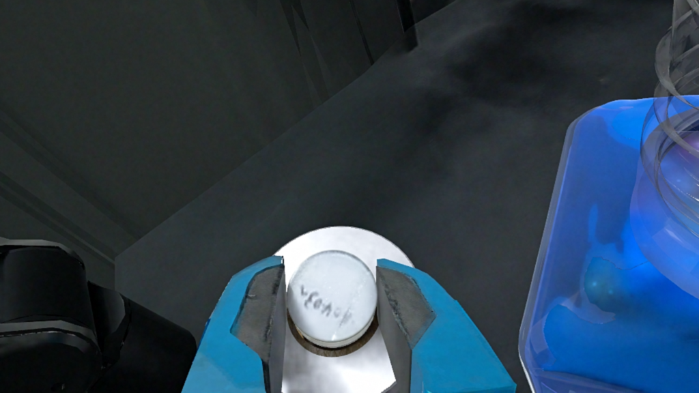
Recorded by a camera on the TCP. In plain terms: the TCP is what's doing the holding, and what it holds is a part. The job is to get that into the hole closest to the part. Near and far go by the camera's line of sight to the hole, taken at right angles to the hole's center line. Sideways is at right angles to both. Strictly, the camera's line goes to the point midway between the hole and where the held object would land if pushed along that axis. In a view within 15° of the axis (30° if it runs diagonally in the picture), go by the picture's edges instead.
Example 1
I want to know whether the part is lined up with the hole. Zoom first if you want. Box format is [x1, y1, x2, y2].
[250, 210, 430, 390]
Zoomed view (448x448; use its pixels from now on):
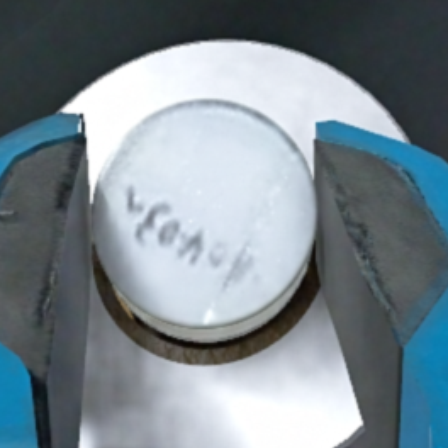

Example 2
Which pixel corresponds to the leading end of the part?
(207, 228)

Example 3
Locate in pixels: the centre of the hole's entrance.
(209, 237)

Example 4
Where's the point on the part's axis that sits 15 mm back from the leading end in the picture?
(205, 216)

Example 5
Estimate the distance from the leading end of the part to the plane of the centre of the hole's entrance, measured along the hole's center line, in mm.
5

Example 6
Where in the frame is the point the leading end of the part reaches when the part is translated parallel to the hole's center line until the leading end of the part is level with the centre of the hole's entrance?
(211, 236)

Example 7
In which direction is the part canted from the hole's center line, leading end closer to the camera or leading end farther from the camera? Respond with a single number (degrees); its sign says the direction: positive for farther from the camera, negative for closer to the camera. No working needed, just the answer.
12.2

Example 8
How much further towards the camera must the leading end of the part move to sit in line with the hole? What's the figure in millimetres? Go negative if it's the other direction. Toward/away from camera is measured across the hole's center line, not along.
0

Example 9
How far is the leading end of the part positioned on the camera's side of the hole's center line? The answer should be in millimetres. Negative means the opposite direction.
0
